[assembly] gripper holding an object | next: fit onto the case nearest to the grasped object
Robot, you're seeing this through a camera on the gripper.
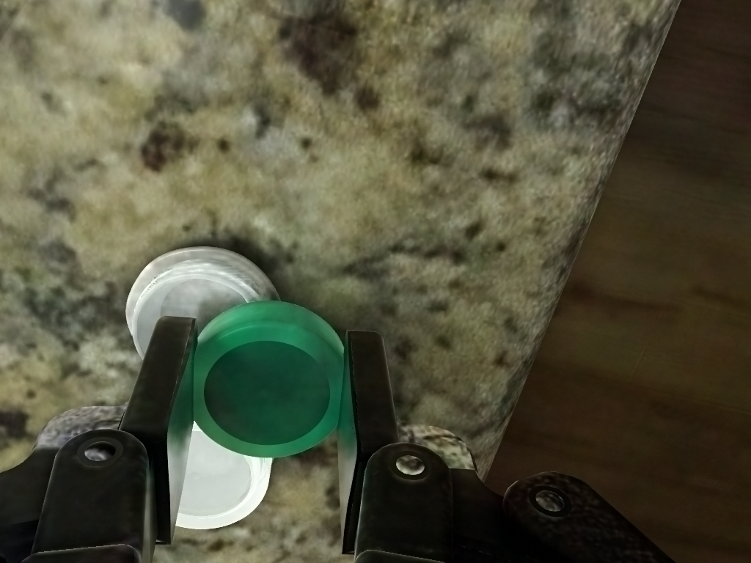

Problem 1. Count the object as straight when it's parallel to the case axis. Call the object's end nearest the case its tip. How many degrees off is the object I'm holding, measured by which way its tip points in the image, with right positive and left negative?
-3°

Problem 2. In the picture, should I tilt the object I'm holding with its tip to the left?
No
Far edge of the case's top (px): (187, 390)
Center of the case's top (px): (200, 335)
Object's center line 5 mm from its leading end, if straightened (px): (267, 382)
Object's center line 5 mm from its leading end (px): (268, 382)
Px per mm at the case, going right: 5.2
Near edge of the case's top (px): (215, 275)
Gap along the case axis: 1.7 mm
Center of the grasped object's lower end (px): (269, 368)

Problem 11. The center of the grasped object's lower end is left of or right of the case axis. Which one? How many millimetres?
14.6 mm right

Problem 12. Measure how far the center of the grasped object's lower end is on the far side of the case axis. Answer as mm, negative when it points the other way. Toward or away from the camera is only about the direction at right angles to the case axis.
2.5

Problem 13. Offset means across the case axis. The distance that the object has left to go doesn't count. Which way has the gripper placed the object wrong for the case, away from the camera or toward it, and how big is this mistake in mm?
Away from the camera, 2.5 mm.
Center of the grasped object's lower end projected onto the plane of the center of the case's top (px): (270, 363)
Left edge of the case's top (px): (131, 318)
